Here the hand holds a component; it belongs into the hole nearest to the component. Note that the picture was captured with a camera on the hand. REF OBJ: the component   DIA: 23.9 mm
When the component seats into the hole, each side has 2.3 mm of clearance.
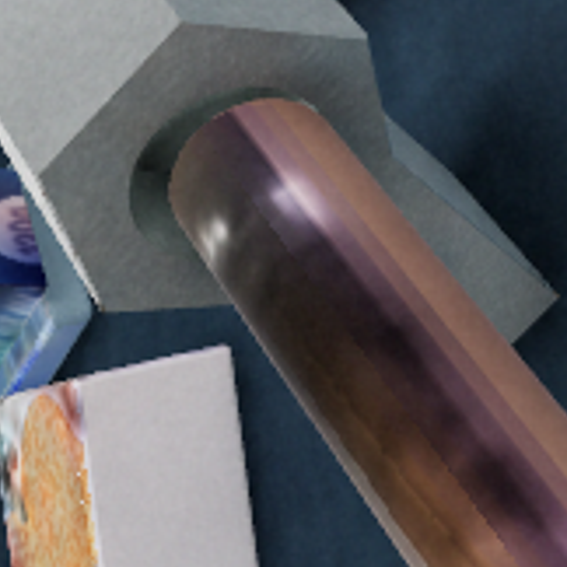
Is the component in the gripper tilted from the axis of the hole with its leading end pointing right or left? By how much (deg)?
0°
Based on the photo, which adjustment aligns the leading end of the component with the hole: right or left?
left
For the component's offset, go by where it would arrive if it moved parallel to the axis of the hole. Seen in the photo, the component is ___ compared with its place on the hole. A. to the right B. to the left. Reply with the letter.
A
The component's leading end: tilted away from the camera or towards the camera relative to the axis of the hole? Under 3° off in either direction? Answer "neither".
neither
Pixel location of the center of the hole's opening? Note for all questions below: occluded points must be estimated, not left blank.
[234, 177]
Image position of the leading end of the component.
[252, 169]
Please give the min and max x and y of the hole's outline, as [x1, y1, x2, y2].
[128, 86, 331, 261]
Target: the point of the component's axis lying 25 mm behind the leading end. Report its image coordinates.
[336, 282]
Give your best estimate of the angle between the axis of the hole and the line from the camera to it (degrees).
43
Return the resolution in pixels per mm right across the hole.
7.5
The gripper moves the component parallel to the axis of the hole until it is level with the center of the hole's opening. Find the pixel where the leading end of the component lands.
[251, 168]
